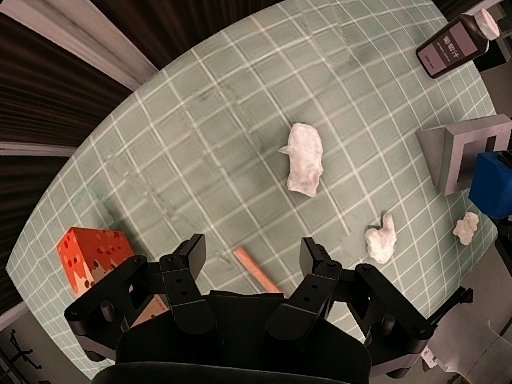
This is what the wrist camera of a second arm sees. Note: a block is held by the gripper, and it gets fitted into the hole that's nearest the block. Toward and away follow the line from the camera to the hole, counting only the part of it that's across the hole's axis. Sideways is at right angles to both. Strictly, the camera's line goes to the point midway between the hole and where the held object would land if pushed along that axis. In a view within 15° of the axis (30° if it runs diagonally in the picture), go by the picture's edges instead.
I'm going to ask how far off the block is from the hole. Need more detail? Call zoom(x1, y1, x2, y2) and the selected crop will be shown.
zoom(402, 110, 512, 220)
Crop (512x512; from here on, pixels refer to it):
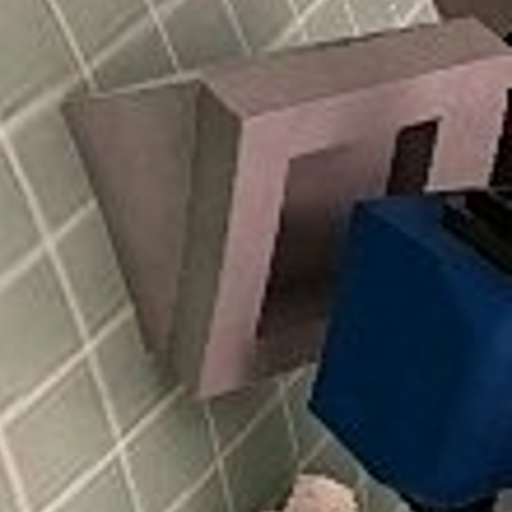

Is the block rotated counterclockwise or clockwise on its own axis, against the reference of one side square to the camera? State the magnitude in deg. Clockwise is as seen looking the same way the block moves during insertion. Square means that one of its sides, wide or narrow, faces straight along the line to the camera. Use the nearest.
27 degrees counterclockwise
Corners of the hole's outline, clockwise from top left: (288, 157), (441, 116), (397, 293), (253, 341)
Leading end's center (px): (399, 298)
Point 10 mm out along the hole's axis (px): (368, 252)

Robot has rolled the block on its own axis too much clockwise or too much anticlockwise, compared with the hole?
clockwise

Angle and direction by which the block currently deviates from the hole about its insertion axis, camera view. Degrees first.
10° clockwise

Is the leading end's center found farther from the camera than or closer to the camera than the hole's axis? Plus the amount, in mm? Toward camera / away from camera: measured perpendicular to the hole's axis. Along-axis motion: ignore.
Hard to tell from this view: somewhere between 12.0 mm closer and 1.0 mm closer. A closer look or another angle would help.
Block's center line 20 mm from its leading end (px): (442, 333)
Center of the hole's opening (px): (350, 232)
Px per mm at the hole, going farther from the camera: 1.8
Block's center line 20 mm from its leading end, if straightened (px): (436, 346)
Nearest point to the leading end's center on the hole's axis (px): (405, 298)

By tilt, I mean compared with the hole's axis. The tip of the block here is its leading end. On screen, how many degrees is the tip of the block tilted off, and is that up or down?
11°, down

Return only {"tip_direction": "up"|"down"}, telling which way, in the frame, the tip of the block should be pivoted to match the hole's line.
{"tip_direction": "up"}
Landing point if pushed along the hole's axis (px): (344, 232)
